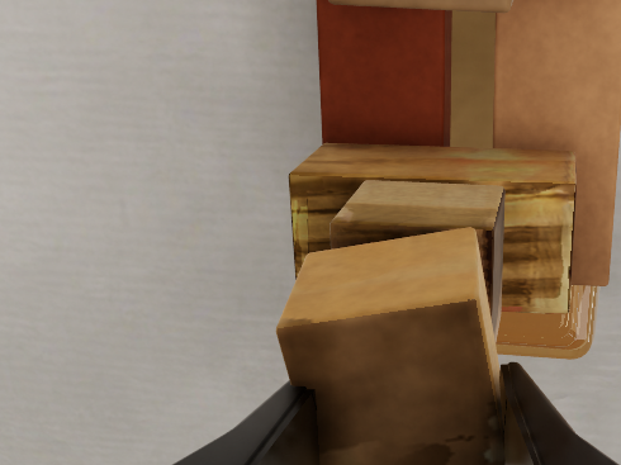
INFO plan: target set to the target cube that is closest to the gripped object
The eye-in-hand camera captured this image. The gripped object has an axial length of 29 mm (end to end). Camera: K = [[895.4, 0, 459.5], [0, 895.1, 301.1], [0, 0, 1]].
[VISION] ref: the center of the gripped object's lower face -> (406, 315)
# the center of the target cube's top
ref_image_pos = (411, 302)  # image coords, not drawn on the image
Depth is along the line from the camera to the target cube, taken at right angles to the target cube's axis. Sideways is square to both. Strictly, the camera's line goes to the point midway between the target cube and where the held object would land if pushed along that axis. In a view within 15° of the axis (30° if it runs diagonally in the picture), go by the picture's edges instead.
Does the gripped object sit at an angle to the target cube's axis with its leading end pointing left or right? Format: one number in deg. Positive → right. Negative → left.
-7
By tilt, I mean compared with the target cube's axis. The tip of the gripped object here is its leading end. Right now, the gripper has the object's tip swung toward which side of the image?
Left
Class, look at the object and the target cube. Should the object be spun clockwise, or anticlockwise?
clockwise
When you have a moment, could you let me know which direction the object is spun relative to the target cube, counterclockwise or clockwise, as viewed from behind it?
Counterclockwise
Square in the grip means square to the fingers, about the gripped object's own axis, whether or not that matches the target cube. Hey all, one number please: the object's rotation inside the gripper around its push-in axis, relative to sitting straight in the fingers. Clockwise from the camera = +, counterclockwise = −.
-9°
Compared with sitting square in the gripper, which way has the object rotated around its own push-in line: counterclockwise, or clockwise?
It has rotated counterclockwise, by 9 degrees.
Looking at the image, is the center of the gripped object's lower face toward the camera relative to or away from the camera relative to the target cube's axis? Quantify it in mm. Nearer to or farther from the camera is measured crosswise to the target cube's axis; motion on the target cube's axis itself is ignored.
0.4 mm away
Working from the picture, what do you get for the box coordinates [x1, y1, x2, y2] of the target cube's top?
[327, 220, 495, 380]
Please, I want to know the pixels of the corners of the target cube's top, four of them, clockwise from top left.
(327, 220), (495, 228), (490, 380), (334, 371)
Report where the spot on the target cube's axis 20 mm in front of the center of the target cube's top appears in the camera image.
(391, 351)
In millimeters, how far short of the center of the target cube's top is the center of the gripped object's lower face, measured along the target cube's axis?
4.7 mm
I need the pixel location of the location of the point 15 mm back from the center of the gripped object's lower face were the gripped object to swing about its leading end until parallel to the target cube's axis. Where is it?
(390, 352)
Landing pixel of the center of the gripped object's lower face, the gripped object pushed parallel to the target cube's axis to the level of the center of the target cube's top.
(410, 304)
